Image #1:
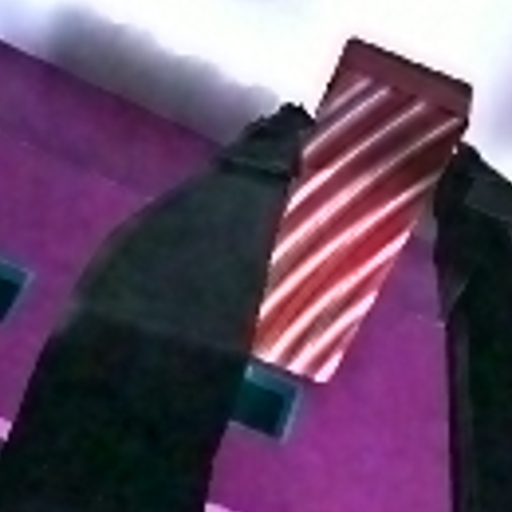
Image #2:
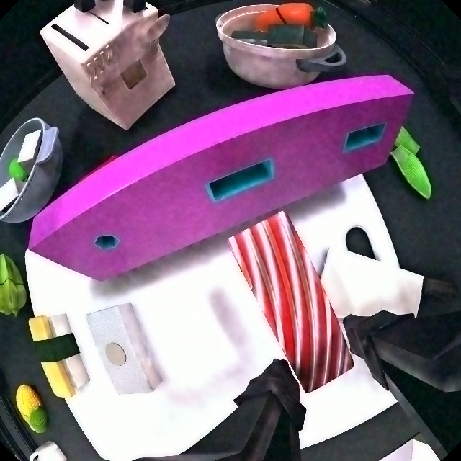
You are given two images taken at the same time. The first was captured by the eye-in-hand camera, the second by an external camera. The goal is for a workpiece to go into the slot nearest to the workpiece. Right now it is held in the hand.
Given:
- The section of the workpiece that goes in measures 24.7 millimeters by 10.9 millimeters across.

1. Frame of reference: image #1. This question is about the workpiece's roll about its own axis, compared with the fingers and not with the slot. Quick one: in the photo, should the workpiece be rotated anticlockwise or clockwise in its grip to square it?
It should be rotated anticlockwise in its grip.
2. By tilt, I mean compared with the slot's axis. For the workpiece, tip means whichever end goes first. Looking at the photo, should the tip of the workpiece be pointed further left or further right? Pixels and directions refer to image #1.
It should be pointed further right.
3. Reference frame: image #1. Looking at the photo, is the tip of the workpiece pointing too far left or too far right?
It's pointing too far left.
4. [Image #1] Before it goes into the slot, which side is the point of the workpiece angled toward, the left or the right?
It's angled toward the left.
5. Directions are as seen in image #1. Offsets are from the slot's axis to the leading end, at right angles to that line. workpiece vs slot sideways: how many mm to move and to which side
4.4 mm, left
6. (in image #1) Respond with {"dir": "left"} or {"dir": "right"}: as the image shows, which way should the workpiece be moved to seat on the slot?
{"dir": "left"}
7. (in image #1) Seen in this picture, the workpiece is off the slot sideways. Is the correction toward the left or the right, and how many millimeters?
Toward the left, 4.4 mm
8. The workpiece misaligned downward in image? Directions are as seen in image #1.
No
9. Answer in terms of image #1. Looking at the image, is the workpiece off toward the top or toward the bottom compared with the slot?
It's off toward the top of the image.
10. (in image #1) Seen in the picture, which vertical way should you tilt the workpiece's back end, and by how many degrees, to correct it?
Down, 23°
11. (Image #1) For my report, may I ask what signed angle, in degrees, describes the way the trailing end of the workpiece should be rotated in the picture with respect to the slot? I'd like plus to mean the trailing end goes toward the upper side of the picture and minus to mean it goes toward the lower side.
-23°
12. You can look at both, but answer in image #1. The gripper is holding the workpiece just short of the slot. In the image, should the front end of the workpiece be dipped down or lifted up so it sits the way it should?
up
